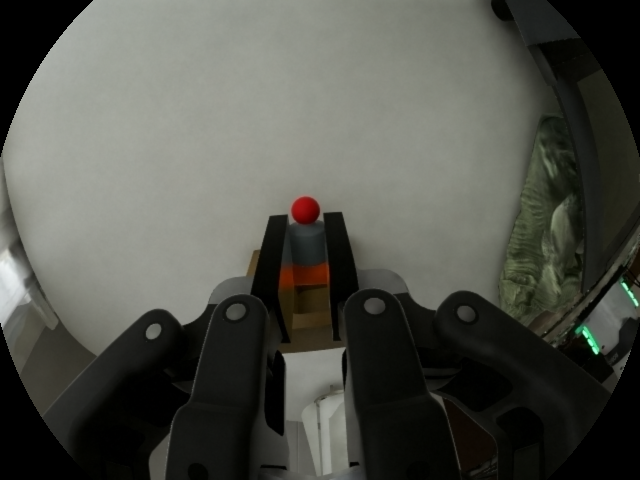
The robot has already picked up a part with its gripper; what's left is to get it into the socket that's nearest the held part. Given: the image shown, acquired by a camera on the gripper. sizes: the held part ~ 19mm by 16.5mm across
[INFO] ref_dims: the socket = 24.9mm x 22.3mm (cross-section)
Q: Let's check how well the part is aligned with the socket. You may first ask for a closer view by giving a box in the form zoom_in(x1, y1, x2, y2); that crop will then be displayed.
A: zoom_in(260, 130, 460, 330)
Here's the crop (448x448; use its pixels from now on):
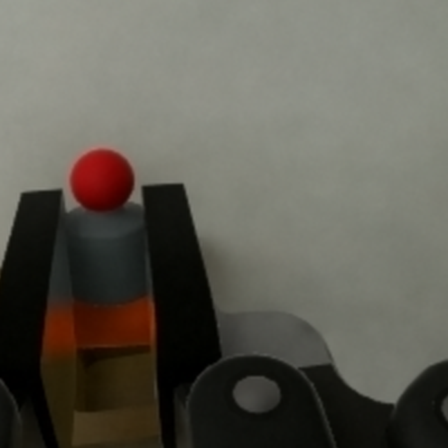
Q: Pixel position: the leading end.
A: (114, 319)
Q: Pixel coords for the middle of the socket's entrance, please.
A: (122, 360)
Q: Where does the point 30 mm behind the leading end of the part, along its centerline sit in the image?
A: (98, 155)
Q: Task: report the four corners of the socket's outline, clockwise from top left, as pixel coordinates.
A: (73, 326), (171, 311), (182, 399), (66, 415)
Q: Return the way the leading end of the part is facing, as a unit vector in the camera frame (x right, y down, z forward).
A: [0.06, 0.88, 0.47]
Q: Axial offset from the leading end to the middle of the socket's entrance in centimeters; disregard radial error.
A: 1.6 cm
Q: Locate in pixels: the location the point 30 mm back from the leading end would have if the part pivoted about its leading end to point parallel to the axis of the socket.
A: (71, 167)
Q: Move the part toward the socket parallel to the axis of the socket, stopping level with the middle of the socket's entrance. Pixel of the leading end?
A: (131, 377)
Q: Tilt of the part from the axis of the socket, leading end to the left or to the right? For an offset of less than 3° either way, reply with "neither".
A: Left
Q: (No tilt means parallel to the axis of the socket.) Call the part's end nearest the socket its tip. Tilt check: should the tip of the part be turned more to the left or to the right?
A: right
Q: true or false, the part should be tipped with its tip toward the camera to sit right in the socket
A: false
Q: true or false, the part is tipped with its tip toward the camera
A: true
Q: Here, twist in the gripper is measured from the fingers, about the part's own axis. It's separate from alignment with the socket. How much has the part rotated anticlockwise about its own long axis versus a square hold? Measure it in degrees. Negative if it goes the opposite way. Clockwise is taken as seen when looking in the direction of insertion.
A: -1
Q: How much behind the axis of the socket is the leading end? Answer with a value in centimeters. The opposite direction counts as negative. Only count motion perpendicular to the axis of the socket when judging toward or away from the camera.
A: -0.5
